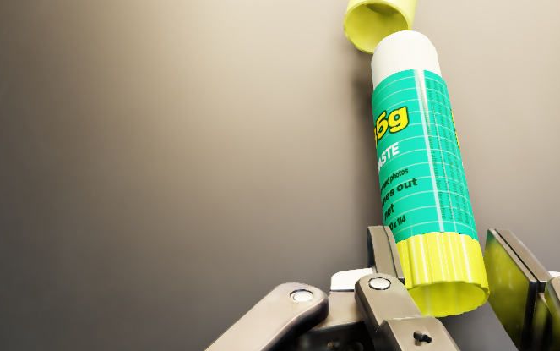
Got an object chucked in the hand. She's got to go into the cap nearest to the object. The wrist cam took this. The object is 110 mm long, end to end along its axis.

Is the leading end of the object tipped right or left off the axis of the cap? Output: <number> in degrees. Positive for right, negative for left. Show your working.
Leading end at (402, 53)
50 mm back along its center line: (416, 147)
If it were straight, that would be at (383, 146)
The difference has a component of 32.9 px right
At about 2.72 px/mm, that's 32.9 / 2.72 = 12.1 mm
Its tail end leans asin(12.1 / 50) = 14° that way, so its leading end points left
So: -14
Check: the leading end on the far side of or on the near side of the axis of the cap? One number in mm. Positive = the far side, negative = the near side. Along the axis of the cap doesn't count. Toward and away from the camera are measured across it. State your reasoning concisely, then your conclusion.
Leading end at (402, 53), cap at (376, 28)
Gap along the axis ≈ 14.4 mm
Pushed straight in, it lands at (407, 30)
Its miss has a component of 4.5 px to the near side
Scale that way ≈ 1.85 px/mm
Offset = 4.5 / 1.85 = 2.4 mm
So: -2.4
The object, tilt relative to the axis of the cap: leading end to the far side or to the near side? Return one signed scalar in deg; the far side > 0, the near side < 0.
2
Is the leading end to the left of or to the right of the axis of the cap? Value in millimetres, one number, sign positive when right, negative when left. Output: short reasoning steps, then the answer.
Leading end at (402, 53), cap at (376, 28)
Gap along the axis ≈ 14.4 mm
Pushed straight in, it lands at (407, 30)
Its miss has a component of 30.4 px right
Scale that way ≈ 2.3 px/mm
Offset = 30.4 / 2.3 = 13.2 mm
So: 13.2
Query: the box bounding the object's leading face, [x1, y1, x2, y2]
[373, 29, 432, 75]
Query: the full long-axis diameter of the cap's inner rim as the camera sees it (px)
63 px
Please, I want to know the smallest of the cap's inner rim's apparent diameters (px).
50 px
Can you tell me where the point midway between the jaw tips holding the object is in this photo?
(434, 256)
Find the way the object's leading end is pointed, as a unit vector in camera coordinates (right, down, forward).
[-0.01, -0.84, 0.54]
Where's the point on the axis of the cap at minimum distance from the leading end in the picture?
(370, 51)
